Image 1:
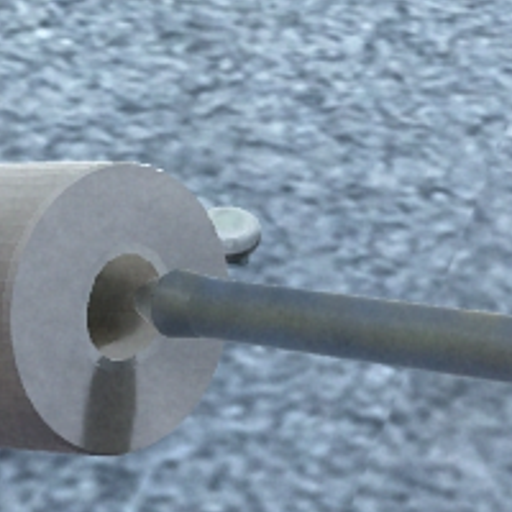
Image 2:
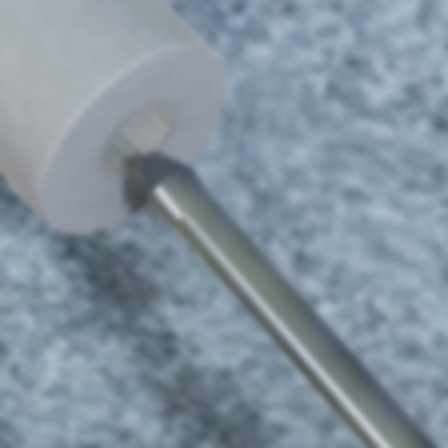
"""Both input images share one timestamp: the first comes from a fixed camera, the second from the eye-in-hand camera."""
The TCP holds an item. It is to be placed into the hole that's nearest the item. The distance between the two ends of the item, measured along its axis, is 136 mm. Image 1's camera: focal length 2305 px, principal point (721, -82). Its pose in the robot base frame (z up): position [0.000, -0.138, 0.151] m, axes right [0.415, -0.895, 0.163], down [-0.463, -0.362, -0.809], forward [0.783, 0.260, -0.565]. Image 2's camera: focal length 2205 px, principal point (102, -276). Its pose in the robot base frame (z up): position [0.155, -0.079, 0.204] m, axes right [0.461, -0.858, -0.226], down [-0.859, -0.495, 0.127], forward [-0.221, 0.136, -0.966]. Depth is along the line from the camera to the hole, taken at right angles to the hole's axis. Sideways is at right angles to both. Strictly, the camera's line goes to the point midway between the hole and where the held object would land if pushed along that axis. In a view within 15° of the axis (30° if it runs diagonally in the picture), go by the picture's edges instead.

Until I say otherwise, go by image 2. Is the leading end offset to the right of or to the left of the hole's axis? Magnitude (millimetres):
left, 0.3 mm
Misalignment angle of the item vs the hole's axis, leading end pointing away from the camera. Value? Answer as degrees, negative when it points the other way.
-3
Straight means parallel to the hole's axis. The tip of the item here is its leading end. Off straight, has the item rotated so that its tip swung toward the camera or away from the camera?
Toward the camera
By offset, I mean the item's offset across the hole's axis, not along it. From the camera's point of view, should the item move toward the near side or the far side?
Toward the far side.
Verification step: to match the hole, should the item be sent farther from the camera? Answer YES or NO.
YES
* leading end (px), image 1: (144, 299)
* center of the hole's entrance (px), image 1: (125, 307)
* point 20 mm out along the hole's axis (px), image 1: (357, 314)
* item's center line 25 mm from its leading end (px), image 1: (440, 333)
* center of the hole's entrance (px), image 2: (136, 142)
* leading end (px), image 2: (147, 160)
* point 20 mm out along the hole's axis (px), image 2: (304, 318)
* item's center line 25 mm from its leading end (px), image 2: (365, 399)
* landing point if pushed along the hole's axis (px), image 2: (131, 142)
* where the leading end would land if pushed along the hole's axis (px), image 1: (121, 298)
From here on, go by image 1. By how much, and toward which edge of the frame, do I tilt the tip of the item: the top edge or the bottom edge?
3° toward the bottom edge
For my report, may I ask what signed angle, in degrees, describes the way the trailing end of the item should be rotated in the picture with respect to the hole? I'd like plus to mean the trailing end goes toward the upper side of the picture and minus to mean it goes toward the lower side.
+3°
